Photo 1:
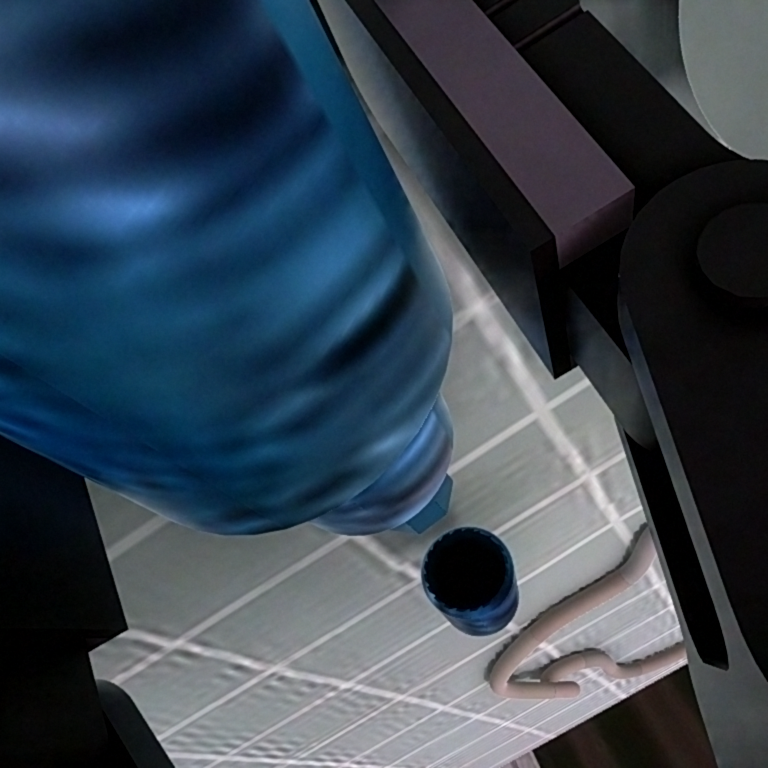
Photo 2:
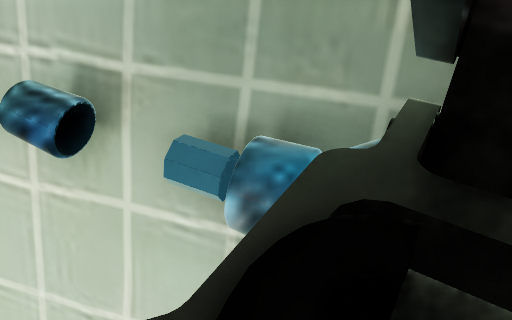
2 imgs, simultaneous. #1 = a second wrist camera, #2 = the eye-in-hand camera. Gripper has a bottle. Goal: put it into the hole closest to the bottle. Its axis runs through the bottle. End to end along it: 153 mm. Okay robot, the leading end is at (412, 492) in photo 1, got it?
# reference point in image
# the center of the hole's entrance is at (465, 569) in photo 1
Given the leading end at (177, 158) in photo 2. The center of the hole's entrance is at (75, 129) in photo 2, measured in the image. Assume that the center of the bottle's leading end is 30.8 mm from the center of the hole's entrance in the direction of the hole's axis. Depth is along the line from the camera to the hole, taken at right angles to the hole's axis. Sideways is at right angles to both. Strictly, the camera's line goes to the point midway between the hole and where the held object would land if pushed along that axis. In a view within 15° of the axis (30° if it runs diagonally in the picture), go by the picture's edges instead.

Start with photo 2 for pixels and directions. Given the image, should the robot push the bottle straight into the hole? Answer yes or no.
No. Tilt the bottle's tail end 4° toward the bottom of the picture and 7° further from the camera, pivoting on its leading end. Shift the bottle 4 mm toward the bottom of the picture and 3 mm nearer to the camera. Then push it straight in.
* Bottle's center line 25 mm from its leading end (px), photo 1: (358, 438)
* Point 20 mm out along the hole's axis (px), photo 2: (135, 155)
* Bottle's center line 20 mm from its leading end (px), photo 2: (240, 180)
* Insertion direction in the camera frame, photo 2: [-0.91, -0.37, 0.17]
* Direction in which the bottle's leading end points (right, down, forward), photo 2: [-0.92, -0.29, 0.27]
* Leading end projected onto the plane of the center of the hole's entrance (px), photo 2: (86, 120)
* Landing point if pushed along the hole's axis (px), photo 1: (447, 556)
